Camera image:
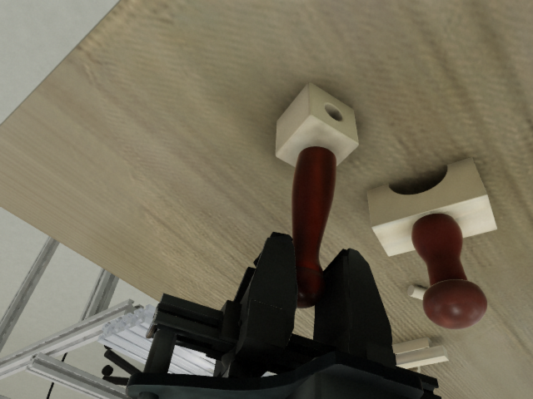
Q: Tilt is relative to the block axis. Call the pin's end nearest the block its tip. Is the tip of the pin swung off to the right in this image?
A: Yes.

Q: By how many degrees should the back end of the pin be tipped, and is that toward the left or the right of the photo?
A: 5.9°, toward the right.

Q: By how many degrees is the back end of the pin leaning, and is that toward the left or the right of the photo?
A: 5.9°, toward the left.

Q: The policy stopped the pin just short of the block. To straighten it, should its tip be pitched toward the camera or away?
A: Its tip should be pitched away from the camera.
